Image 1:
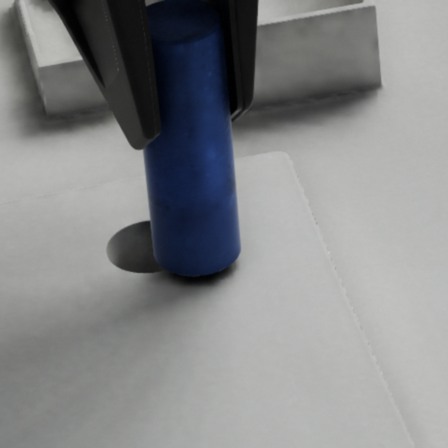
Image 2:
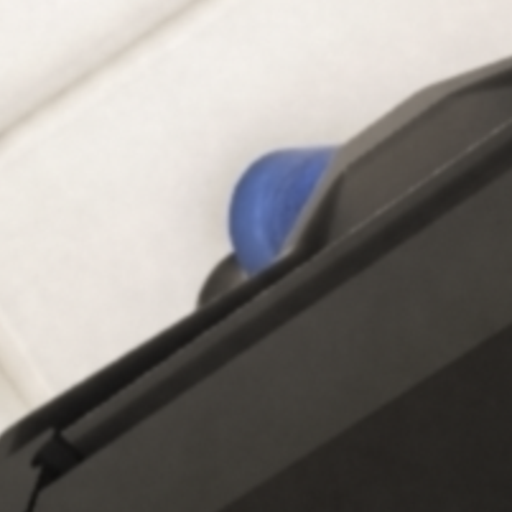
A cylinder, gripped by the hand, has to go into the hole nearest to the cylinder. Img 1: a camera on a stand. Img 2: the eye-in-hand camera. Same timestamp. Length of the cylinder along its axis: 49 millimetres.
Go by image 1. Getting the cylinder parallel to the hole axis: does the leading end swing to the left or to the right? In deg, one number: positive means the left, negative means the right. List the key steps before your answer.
Leading end at (197, 252)
30 mm back along its center line: (184, 113)
If it were straight, that would be at (180, 113)
The difference has a component of 3.8 px to the right
At about 5.72 px/mm, that's 3.8 / 5.72 = 0.7 mm
Its rear end leans asin(0.7 / 30) = 1° that way, so its leading end points to the left
=> -1

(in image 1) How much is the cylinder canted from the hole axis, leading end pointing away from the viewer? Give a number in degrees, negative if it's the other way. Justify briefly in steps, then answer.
If it were straight, the cylinder would be seen about 55° from end-on
It's seen about 55° from end-on
Its rear end leans 55 - 55 = 0°
=> 0

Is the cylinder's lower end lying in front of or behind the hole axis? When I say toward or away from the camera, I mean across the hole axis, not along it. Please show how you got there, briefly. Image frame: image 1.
Image 1: leading end at (197, 252), hole at (150, 245)
Image 2: leading end at (289, 222), hole at (265, 319)
Let g be the gap along the axis, d the offset away from image 1's camera, and s the offset to the right in image 1
s ≈ 8.4 mm
In image 1 it looks -2.4 mm out along the axis: 0.82 g + 0.57 d - 0.01 s = -2.4
In image 2 it looks 0.9 mm out along the axis: 0.43 g - 0.71 d - 0.56 s = 0.9
Solving: g = 1.9 mm, d = -6.8 mm
=> in front
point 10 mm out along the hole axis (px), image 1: (144, 201)
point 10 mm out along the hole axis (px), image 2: (306, 325)
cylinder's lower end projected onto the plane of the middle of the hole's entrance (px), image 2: (282, 221)
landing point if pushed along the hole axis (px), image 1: (198, 260)
